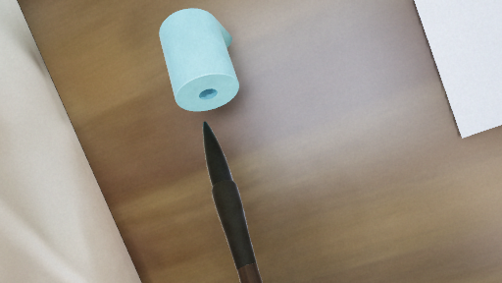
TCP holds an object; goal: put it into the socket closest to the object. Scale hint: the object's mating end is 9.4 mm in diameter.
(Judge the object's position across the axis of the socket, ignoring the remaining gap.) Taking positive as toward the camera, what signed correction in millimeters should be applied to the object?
-4.2 mm
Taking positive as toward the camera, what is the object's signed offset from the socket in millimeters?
+4.2 mm
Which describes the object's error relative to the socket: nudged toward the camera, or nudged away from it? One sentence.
It's nudged toward the camera.
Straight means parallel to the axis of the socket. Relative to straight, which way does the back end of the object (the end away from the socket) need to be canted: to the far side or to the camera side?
Far side
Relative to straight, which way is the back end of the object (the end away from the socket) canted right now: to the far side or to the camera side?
Camera side
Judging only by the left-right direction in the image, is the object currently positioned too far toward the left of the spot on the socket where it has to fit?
Yes
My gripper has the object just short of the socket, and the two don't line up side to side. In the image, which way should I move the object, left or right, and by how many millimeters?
Right, 5.9 mm
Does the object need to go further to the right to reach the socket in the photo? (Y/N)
Y
